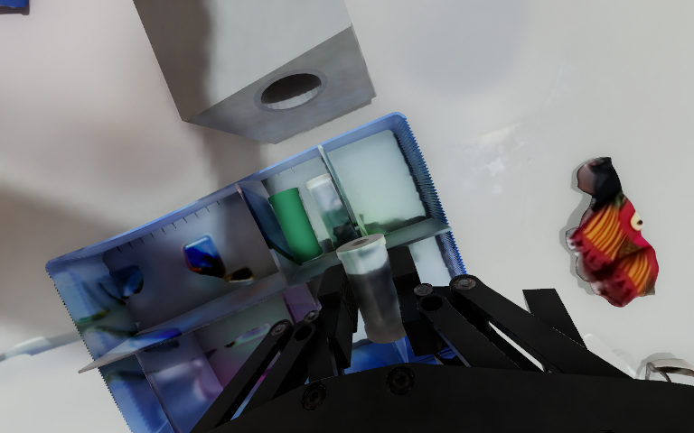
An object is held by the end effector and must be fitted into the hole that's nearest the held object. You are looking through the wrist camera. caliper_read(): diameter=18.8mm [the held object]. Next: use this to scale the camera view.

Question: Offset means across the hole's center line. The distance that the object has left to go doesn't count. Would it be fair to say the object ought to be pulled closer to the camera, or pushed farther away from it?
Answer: pushed
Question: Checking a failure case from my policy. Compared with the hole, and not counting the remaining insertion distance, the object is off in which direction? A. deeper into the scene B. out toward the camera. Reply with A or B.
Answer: B
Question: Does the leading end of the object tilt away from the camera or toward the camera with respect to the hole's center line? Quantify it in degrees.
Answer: 0°
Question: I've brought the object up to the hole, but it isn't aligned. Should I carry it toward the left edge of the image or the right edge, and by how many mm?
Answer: The left edge, 4.2 mm
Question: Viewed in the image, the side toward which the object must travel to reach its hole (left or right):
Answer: Left
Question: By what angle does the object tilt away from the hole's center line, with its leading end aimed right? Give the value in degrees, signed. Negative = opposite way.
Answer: 1
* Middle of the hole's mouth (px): (292, 93)
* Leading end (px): (359, 242)
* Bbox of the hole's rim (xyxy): [260, 73, 321, 109]
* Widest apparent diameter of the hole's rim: 64 px
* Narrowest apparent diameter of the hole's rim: 31 px
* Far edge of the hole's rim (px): (297, 105)
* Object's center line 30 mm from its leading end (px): (385, 314)
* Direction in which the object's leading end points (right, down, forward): [-0.34, -0.94, -0.07]
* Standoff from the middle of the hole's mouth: 61.5 mm
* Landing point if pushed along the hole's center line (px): (301, 84)
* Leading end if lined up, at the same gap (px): (348, 244)
